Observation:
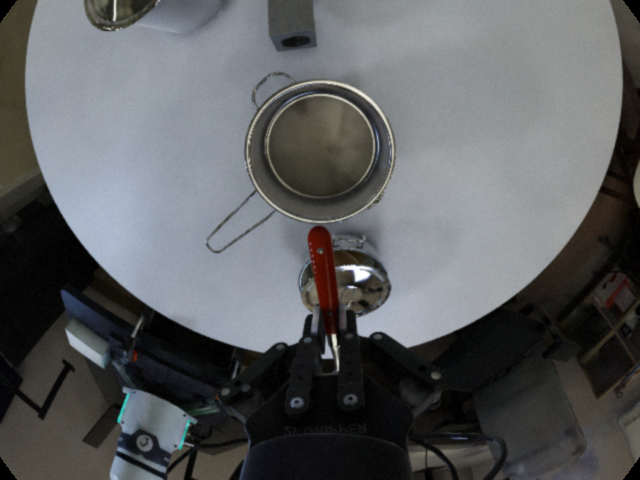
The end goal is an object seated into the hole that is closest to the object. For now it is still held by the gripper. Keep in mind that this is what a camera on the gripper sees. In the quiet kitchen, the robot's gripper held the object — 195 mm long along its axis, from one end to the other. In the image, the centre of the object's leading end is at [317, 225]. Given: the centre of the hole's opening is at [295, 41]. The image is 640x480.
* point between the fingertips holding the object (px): [331, 312]
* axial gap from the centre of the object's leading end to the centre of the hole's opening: 143.0 mm
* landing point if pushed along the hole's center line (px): [301, 40]
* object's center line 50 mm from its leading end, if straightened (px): [323, 288]
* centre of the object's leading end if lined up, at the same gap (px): [311, 225]
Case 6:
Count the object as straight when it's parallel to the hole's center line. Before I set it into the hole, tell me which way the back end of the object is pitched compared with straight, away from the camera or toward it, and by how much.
Toward the camera by 3.8°
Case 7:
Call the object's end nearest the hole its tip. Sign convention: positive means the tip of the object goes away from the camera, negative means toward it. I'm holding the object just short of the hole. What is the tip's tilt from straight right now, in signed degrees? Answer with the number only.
3.8
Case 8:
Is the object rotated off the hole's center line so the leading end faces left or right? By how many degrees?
left, 3.7°
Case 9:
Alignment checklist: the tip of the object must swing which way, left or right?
right
